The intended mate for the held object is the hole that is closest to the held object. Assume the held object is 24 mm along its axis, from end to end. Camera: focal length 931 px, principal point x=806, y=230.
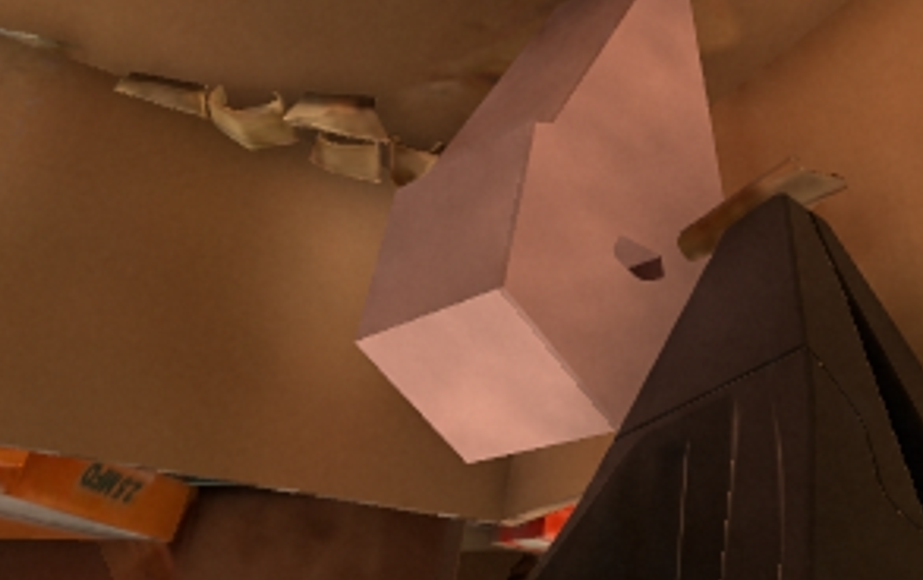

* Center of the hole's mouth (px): x=639, y=261
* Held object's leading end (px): x=682, y=248
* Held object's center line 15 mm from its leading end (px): x=779, y=199
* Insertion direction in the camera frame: [-0.80, 0.27, 0.54]
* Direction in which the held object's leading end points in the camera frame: [-0.87, 0.43, 0.23]
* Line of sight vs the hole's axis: 47°
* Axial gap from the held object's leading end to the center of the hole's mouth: 1.5 mm
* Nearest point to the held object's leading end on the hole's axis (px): x=647, y=258
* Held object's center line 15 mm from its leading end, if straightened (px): x=769, y=218
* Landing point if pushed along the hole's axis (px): x=674, y=251

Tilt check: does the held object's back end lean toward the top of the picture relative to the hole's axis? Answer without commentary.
Yes

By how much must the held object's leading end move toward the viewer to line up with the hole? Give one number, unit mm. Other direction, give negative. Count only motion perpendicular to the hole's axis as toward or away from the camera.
7.1

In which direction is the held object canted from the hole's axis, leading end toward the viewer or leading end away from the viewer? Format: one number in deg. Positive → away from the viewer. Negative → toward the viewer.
-19

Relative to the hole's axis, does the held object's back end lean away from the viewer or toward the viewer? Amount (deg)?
19° away
